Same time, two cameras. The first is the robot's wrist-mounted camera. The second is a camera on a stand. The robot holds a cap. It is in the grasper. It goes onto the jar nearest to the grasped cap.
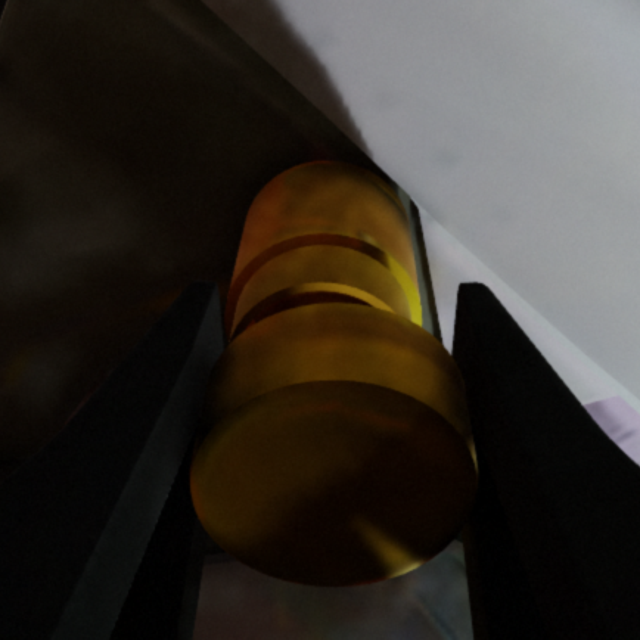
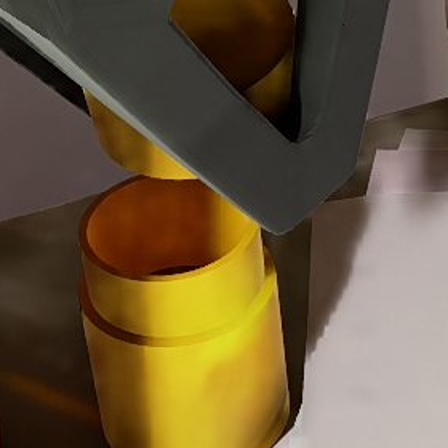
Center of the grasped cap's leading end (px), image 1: (336, 408)
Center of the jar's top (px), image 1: (321, 366)
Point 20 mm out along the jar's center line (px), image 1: (316, 479)
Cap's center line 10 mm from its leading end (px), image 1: (334, 483)
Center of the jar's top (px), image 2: (167, 223)
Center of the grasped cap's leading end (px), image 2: (202, 105)
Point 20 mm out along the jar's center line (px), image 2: (149, 102)
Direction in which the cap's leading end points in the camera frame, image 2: [0.25, 0.70, 0.67]
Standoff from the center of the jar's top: 16.8 mm
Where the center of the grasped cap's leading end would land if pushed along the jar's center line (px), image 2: (215, 206)
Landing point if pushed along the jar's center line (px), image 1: (337, 321)

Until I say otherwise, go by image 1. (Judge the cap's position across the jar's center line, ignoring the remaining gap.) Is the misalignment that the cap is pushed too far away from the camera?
No

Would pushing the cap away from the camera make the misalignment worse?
No

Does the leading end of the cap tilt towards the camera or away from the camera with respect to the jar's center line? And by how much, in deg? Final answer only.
Towards, 7°

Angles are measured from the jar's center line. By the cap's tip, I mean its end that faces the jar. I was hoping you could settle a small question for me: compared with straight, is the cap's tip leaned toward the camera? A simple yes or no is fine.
Yes

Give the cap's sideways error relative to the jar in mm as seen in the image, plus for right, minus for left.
+1.9 mm
